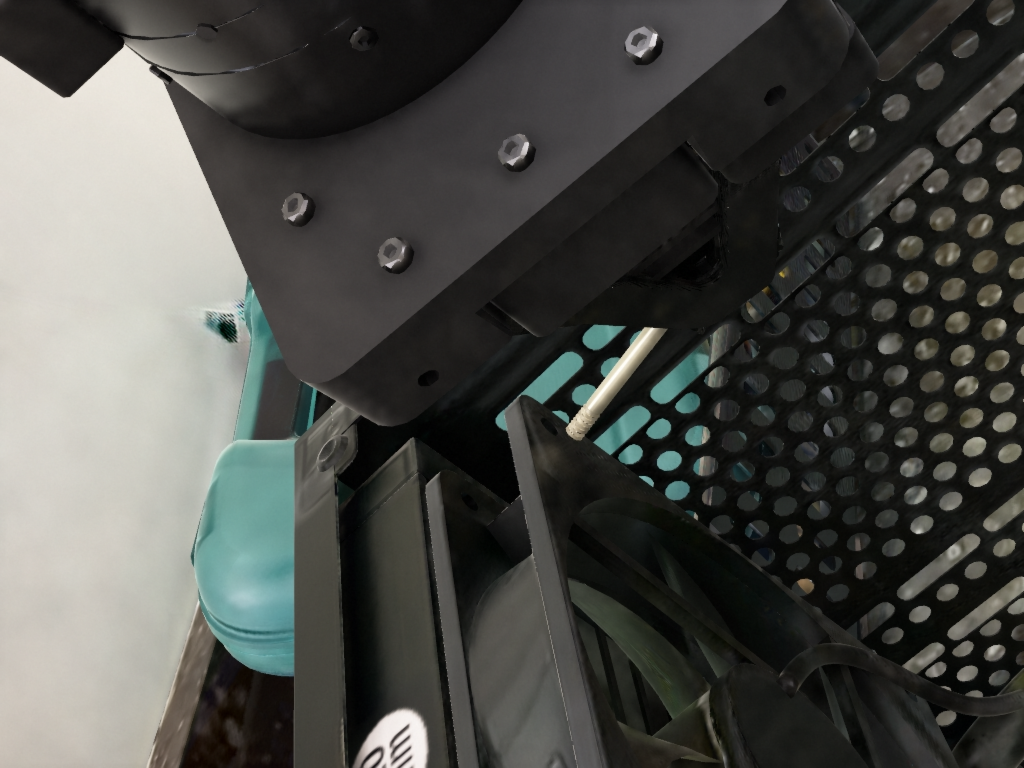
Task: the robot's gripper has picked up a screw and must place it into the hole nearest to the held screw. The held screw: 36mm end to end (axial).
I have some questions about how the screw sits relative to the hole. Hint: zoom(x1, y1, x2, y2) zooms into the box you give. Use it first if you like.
zoom(510, 290, 730, 510)
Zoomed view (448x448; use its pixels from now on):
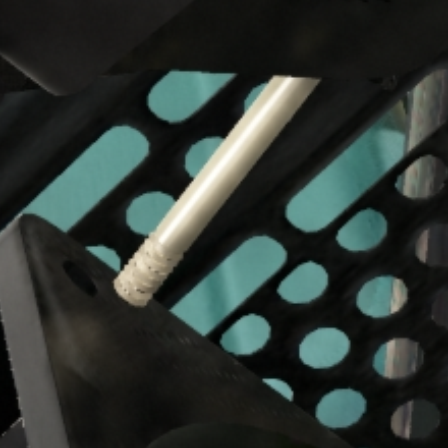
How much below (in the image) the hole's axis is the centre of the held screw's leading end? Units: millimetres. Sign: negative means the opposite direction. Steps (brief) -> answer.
Leading end at (127, 295), hole at (79, 278)
Gap along the axis ≈ 2.8 mm
Pushed straight in, it lands at (104, 316)
Its miss has a component of 44.8 px toward the bottom of the picture
Scale that way ≈ 11.59 px/mm
Offset = 44.8 / 11.59 = 3.9 mm
=> 3.9
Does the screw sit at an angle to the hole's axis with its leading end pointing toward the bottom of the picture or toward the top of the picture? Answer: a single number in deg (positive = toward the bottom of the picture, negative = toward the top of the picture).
9
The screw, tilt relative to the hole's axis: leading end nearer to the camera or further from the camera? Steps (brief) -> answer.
If it were straight, the screw would be seen about 73° from end-on
It's seen about 61° from end-on
Its tail end leans 73 - 61 = 12° nearer to the camera, so its leading end points further from the camera
=> further
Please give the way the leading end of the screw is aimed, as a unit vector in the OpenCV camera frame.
[-0.52, 0.71, 0.48]
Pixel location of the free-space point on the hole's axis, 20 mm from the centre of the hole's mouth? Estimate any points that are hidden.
(244, 126)
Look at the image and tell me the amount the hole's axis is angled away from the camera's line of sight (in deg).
72 deg
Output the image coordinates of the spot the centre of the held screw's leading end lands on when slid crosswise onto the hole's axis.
(102, 257)
